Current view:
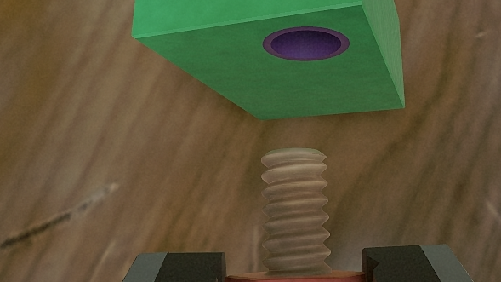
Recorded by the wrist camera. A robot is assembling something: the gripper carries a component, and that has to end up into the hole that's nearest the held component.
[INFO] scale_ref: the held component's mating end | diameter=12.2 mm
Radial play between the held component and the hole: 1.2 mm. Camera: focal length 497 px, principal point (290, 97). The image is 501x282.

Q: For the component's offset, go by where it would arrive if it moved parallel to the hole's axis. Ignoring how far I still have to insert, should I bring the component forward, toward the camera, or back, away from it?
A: I should bring it back.

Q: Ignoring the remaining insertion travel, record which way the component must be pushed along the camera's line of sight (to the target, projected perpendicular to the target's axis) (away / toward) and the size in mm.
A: Away, 3.3 mm

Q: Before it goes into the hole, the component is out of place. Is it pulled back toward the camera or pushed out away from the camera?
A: Pulled back

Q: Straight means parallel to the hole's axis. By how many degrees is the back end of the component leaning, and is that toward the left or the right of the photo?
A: 2°, toward the right.

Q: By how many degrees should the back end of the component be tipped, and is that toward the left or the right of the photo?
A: 2°, toward the left.

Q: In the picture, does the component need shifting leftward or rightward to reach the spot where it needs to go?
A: It needs shifting rightward.

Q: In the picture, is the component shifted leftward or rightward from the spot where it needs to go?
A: It's shifted leftward.

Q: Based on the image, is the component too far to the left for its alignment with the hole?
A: Yes
